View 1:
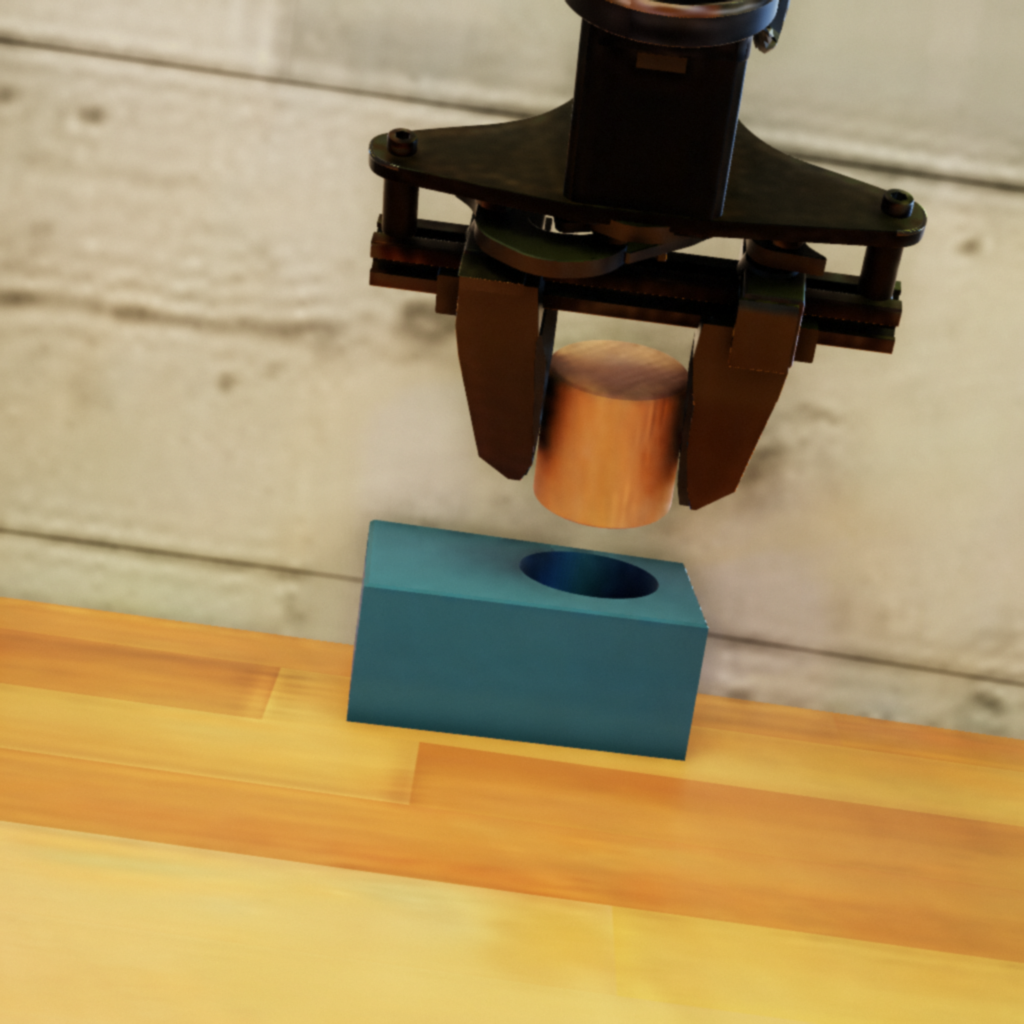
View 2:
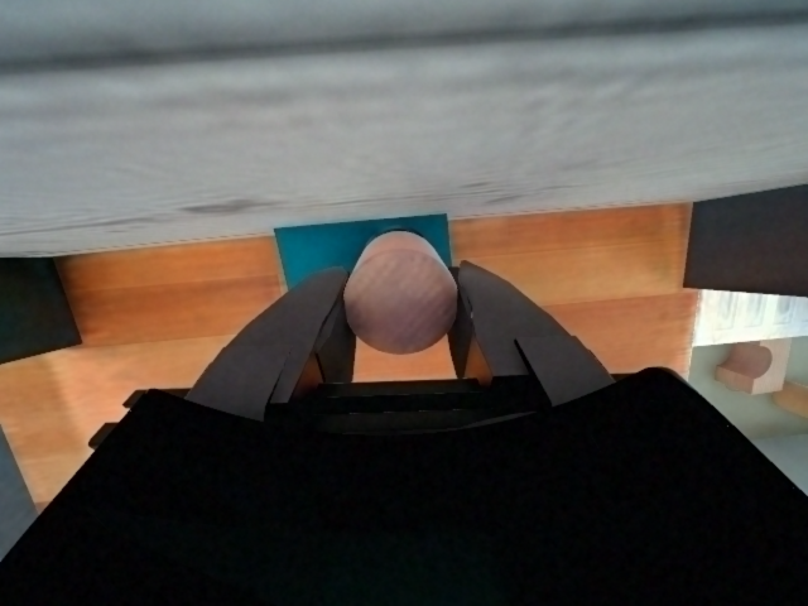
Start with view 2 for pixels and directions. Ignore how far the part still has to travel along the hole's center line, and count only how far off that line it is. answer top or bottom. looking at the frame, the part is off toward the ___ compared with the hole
bottom

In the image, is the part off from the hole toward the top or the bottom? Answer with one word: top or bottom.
bottom

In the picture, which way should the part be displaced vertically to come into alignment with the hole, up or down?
Up

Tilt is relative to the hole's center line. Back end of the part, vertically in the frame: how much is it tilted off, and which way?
12°, down

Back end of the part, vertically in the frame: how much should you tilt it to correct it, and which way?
12°, up
